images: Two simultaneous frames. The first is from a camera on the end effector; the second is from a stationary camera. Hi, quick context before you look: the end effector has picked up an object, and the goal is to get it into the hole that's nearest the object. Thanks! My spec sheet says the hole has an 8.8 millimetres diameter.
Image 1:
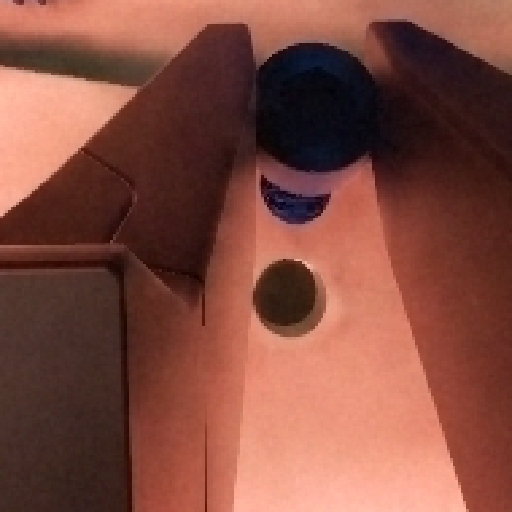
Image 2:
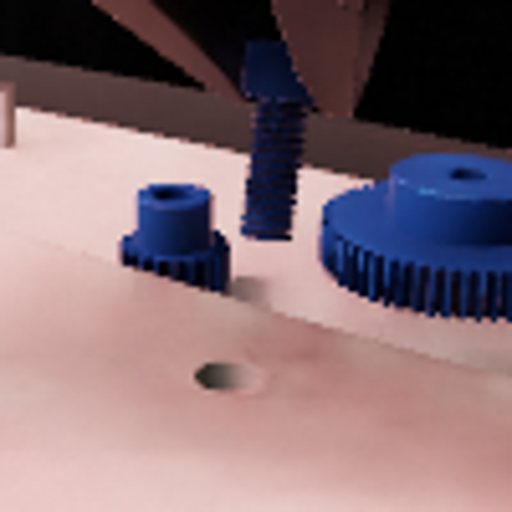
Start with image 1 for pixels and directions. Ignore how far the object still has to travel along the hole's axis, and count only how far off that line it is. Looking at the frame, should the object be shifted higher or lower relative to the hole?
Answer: Lower
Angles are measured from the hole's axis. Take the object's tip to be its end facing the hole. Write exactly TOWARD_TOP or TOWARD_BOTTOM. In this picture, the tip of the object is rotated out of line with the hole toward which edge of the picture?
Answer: TOWARD_BOTTOM
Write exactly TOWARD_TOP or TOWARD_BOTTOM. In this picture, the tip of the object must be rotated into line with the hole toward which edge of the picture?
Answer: TOWARD_TOP
